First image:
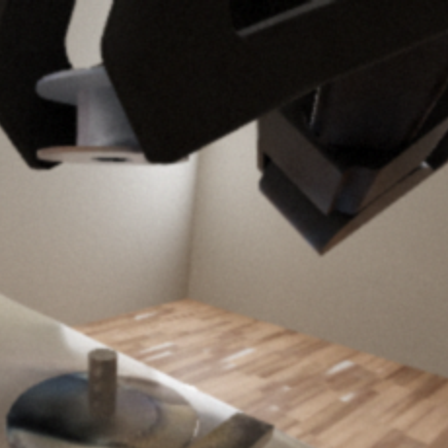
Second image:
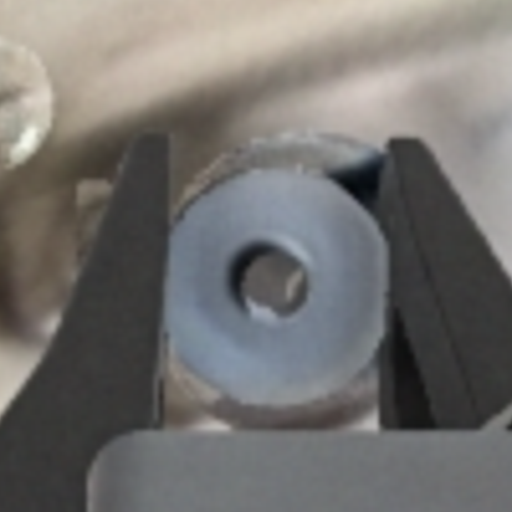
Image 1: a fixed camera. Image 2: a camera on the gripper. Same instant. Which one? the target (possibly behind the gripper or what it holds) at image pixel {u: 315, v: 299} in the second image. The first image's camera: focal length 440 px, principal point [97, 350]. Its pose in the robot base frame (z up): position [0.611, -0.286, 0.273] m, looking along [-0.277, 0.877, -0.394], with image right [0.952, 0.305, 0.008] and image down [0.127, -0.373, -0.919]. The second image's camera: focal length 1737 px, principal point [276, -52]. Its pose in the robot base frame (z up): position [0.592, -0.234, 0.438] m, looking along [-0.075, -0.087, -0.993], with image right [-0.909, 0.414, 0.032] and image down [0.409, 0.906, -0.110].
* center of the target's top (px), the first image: [102, 354]
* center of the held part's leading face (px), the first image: [112, 159]
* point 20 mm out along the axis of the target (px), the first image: [104, 245]
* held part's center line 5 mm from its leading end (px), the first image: [114, 119]
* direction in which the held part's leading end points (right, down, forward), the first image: [-0.02, 0.94, 0.33]
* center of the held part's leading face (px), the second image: [270, 274]
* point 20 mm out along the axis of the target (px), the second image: [326, 317]
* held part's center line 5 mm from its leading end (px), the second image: [274, 281]
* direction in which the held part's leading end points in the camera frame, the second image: [-0.07, 0.05, 1.00]
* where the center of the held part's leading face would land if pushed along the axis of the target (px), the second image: [261, 251]
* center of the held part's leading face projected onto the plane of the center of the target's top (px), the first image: [108, 373]
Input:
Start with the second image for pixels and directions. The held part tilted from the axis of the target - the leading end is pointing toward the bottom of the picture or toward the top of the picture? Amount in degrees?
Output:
4° up
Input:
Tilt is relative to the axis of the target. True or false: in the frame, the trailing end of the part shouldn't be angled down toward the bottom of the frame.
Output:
True
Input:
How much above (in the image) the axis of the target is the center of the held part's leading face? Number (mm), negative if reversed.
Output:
5.3
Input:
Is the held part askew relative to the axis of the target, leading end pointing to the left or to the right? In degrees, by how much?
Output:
2° left
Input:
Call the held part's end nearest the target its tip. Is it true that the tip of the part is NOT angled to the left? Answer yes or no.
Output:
no
